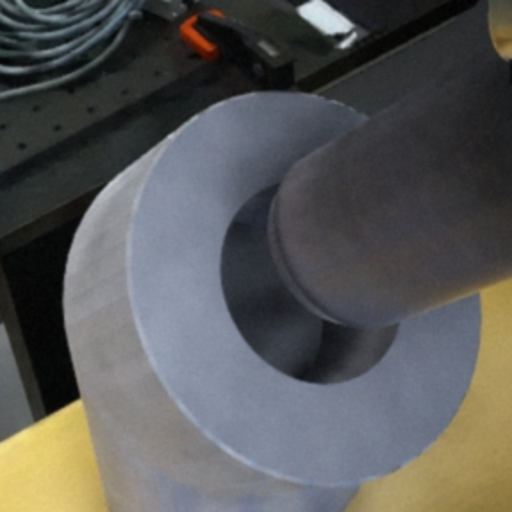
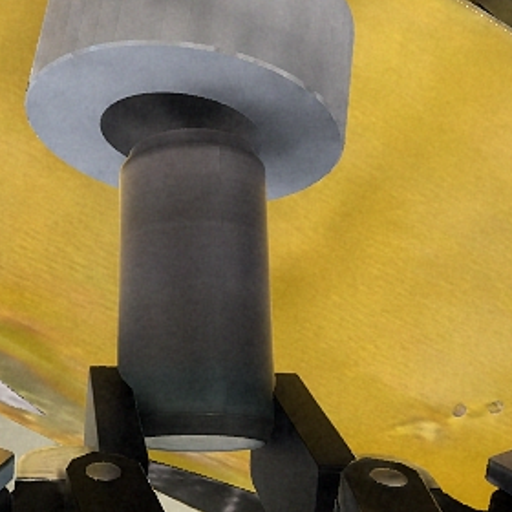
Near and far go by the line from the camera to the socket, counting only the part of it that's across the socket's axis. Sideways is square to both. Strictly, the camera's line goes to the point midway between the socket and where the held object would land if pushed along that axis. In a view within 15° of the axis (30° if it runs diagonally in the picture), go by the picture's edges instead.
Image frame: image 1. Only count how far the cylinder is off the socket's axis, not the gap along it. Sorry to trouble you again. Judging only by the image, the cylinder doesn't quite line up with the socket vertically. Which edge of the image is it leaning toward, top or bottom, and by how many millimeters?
Top, 3 mm

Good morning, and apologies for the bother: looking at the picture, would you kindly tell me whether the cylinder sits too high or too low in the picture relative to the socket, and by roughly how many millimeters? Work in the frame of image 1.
Too high, by 3 mm

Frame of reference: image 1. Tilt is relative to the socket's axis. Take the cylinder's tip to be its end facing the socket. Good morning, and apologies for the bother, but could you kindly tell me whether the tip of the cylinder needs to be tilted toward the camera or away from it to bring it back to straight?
Away

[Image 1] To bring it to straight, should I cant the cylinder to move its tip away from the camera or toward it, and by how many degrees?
Tip away from the camera, 9°

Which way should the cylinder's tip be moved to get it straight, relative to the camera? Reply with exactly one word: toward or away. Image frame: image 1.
away

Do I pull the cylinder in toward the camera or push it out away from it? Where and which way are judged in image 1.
Pull it in toward the camera, 1 mm.

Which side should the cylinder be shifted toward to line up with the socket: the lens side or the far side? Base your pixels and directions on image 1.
the lens side

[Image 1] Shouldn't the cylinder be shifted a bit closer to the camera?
Yes
